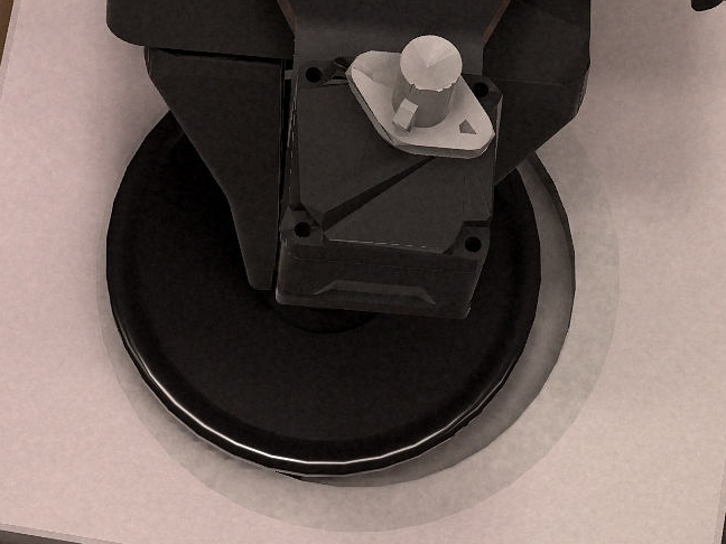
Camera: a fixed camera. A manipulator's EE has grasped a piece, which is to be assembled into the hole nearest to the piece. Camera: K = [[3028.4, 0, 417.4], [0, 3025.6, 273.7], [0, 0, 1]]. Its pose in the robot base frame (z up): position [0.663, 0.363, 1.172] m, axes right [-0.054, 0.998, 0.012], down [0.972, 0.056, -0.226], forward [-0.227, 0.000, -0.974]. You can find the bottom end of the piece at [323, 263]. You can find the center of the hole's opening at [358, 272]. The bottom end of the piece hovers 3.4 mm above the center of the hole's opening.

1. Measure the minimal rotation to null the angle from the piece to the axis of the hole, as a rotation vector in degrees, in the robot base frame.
[5, 0, 0]

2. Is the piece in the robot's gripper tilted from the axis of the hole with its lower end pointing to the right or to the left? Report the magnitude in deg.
5° left

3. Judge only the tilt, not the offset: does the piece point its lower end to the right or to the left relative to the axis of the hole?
left

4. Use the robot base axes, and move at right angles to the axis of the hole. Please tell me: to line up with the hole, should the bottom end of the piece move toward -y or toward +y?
+y

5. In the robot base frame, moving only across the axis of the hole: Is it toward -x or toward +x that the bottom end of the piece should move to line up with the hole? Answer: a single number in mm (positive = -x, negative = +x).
-0.5

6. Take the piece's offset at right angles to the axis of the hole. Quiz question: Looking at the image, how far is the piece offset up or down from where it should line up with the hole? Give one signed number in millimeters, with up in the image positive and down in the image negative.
+0.8 mm

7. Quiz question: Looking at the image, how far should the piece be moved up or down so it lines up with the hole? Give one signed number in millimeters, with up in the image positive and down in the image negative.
-0.8 mm

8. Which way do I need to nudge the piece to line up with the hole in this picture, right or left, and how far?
Right, 6.0 mm

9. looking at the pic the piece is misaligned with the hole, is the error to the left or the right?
to the left

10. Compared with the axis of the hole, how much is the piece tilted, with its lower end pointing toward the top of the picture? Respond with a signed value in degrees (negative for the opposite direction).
0
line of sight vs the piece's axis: 14°
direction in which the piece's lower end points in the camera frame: [-0.10, 0.23, 0.97]
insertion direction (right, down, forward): [-0.01, 0.23, 0.97]
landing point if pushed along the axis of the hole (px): [324, 267]
